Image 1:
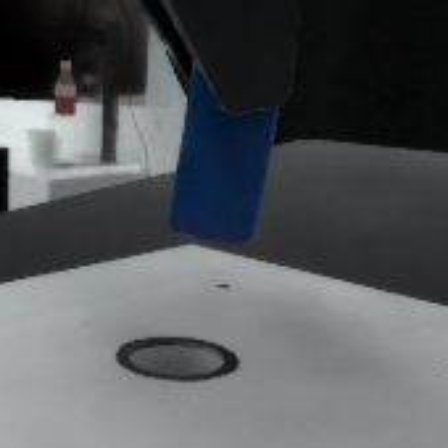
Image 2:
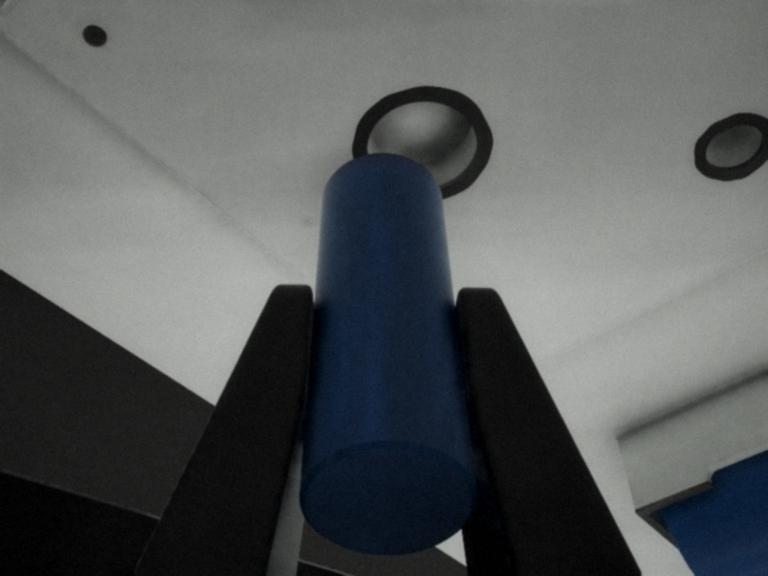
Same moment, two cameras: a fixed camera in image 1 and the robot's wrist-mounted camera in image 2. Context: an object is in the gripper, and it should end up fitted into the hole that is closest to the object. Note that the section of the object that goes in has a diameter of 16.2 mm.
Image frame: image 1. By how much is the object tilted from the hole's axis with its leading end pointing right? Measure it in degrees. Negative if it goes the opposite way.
-6
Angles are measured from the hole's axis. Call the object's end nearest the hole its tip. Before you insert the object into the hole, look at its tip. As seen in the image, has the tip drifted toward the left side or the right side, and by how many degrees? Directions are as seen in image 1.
The left side, 6 degrees
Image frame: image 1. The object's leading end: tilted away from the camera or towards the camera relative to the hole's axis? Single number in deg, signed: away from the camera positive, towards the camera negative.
-2
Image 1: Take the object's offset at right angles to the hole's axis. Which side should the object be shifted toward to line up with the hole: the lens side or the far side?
the lens side
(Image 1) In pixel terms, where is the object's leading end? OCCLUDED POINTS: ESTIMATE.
(211, 233)
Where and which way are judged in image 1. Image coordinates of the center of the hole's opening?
(176, 357)
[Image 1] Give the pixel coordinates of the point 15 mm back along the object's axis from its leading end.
(225, 151)
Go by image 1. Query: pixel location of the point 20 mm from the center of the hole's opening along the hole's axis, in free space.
(183, 248)
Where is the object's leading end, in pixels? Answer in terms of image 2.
(382, 203)
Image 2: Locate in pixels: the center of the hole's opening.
(422, 148)
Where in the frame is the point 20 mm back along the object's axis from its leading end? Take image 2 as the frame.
(383, 296)
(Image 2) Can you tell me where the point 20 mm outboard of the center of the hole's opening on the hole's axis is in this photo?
(429, 232)
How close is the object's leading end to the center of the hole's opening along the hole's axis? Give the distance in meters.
0.0213 m
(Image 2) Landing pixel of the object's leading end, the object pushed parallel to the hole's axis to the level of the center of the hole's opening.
(379, 115)
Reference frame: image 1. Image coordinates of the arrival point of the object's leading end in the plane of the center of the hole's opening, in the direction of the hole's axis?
(202, 344)
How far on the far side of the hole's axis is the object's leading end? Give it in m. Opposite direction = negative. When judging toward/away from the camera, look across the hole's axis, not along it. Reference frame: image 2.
-0.0067
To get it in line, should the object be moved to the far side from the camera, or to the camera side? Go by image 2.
To the far side from the camera, 6.7 mm.
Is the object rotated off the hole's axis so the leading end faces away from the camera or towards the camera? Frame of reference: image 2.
Away
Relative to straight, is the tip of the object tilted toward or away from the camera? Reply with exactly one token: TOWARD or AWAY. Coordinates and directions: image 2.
AWAY
